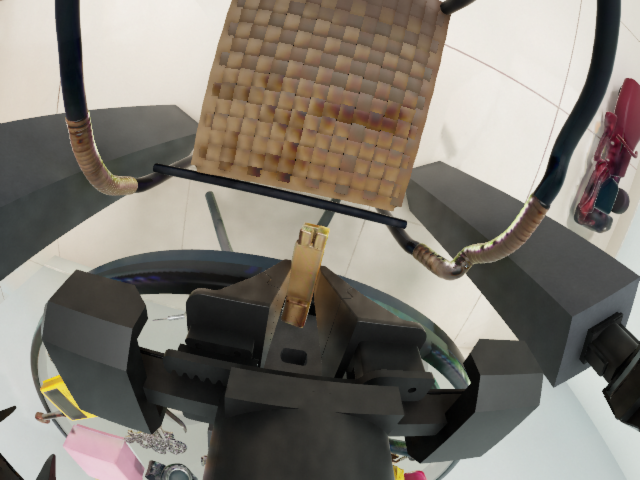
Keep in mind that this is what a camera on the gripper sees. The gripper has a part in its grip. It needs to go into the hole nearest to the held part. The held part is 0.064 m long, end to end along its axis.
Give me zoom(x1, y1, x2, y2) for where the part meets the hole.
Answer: zoom(210, 230, 370, 390)
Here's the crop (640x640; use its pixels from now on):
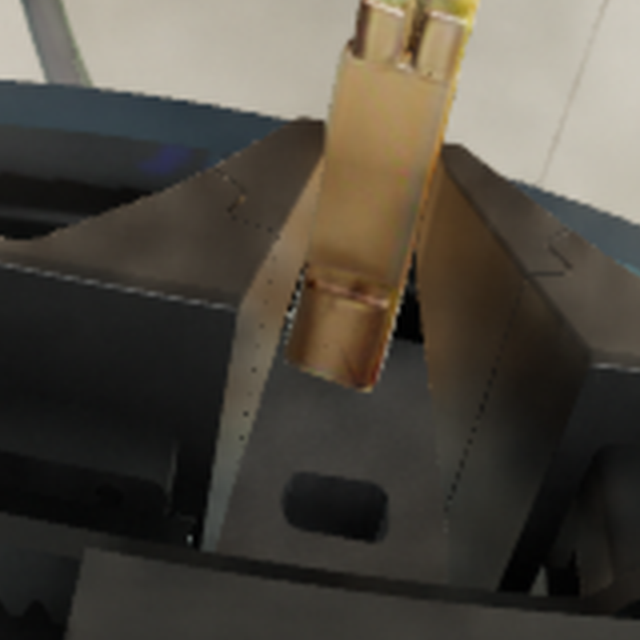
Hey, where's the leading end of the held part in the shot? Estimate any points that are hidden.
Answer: (333, 363)
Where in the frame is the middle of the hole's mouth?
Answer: (335, 506)
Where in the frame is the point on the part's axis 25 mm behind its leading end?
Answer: (363, 236)
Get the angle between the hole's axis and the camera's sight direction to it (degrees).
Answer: 46.2°
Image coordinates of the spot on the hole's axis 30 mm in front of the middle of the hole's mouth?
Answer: (370, 371)
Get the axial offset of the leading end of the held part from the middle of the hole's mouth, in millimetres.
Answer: 31.2 mm
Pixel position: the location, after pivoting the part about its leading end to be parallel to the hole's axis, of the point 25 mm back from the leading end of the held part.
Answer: (365, 228)
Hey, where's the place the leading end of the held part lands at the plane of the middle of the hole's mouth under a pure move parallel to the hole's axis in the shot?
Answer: (300, 504)
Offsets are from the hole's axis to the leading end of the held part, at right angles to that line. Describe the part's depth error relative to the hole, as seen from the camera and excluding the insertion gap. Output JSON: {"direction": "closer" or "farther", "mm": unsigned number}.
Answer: {"direction": "closer", "mm": 1.7}
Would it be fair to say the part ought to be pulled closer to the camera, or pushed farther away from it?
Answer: pushed
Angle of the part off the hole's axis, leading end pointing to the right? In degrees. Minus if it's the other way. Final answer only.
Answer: 0.0
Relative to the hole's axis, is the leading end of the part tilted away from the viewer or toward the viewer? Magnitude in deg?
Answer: Away, 5.0°
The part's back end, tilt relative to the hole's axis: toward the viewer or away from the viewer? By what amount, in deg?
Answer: Toward, 5.0°
